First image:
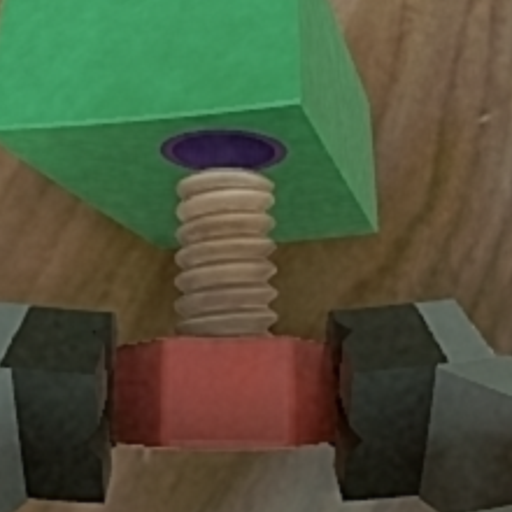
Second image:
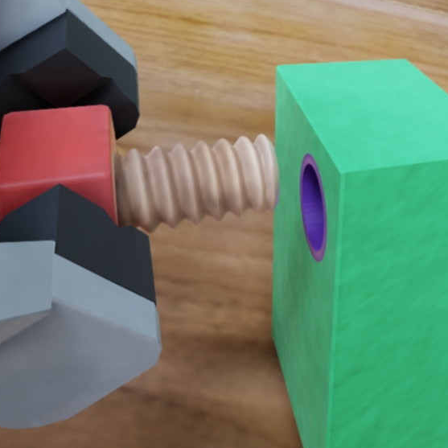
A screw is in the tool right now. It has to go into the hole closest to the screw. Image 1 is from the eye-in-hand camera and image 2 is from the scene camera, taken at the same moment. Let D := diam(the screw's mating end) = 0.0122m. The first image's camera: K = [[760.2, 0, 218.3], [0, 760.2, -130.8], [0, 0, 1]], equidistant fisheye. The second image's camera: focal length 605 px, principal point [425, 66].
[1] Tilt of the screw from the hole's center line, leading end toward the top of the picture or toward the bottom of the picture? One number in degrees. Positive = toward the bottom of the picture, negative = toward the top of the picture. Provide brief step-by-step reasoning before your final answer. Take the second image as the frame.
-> Leading end at [272, 172]
30 mm back along its center line: [44, 204]
If it were straight, that would be at [45, 200]
The difference has a component of 4.5 px toward the bottom of the picture
At about 7.62 px/mm, that's 4.5 / 7.62 = 0.6 mm
Its rear end leans asin(0.6 / 30) = 1° that way, so its leading end points toward the top of the picture
=> -1
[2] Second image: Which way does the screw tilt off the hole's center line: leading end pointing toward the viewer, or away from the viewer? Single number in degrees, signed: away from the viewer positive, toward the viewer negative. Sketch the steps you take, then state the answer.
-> If it were straight, the screw would be seen about 80° from end-on
It's seen about 79° from end-on
Its rear end leans 80 - 79 = 1° toward the viewer, so its leading end points away from the viewer
=> 1
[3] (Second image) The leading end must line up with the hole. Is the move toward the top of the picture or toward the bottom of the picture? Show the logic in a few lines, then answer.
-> Leading end at [272, 172], hole at [312, 206]
Gap along the axis ≈ 7.4 mm
Pushed straight in, it lands at [319, 166]
Its miss has a component of 38.6 px toward the top of the picture
Scale that way ≈ 6.18 px/mm
Offset = 38.6 / 6.18 = 6.2 mm
=> Down
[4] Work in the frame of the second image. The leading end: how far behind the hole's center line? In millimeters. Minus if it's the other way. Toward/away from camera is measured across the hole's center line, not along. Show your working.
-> The second image: leading end at [272, 172], hole at [312, 206]
The first image: leading end at [225, 180], hole at [223, 153]
Let g be the gap along the axis, d the offset away from the second image's camera, and s the offset downward in the second image
s ≈ -6.2 mm
In the second image it looks 5.4 mm out along the axis: 0.97 g + 0.23 d + 0.01 s = 5.4
In the first image it looks 0.3 mm across the axis (right is positive): -0.65 d + 0.76 s = 0.3
Solving: g = 7.5 mm, d = -7.7 mm
=> -7.7
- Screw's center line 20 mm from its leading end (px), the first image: [226, 335]
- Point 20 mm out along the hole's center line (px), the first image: [220, 290]
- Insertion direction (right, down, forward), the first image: [0.02, -0.75, 0.67]
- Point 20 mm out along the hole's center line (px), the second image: [185, 225]
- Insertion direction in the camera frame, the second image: [0.91, -0.05, 0.42]
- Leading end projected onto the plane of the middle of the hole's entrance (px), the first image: [226, 126]
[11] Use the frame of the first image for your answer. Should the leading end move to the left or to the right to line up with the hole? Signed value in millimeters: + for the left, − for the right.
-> 0.3
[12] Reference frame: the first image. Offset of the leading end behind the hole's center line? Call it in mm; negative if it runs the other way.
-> -10.0
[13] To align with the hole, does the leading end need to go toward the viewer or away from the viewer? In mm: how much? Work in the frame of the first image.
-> 10.0 mm away
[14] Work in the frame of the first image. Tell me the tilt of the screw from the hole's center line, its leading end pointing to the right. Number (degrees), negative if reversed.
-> -2
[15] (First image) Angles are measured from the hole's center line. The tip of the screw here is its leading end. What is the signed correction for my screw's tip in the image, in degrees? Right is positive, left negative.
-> 2°
